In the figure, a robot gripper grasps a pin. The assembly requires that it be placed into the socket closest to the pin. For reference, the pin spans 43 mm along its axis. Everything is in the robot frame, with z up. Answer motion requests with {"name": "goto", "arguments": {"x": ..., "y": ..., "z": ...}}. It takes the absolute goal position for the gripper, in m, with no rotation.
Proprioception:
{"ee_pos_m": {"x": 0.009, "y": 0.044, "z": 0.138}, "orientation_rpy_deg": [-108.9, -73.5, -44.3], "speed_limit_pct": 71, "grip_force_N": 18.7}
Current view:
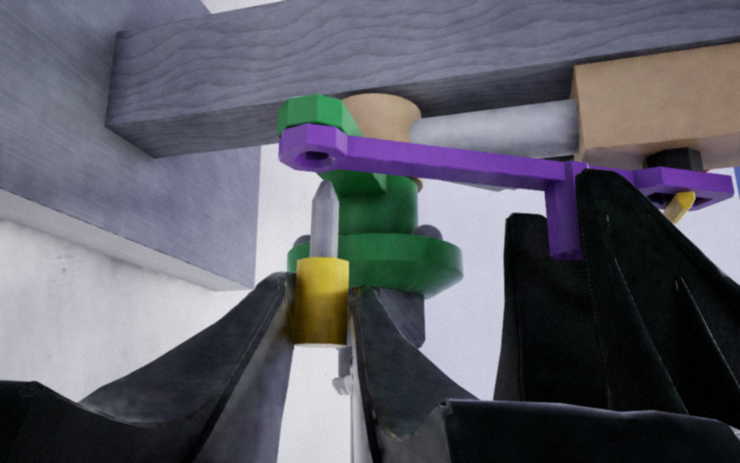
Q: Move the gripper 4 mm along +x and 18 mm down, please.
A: {"name": "goto", "arguments": {"x": 0.013, "y": 0.044, "z": 0.120}}
